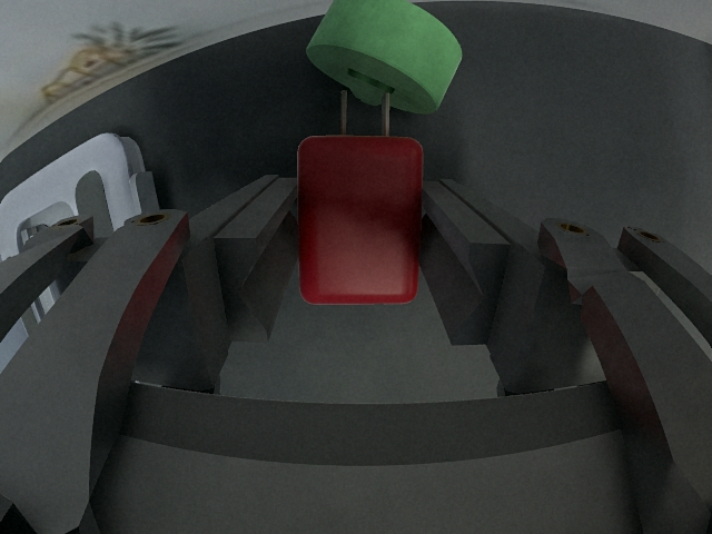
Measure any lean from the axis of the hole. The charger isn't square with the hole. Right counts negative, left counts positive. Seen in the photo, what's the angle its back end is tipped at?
-24°
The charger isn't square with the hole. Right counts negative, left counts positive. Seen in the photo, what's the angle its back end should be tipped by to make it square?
24°
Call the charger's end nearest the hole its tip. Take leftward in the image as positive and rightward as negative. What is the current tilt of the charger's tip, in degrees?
24°
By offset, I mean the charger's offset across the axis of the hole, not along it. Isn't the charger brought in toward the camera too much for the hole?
Yes
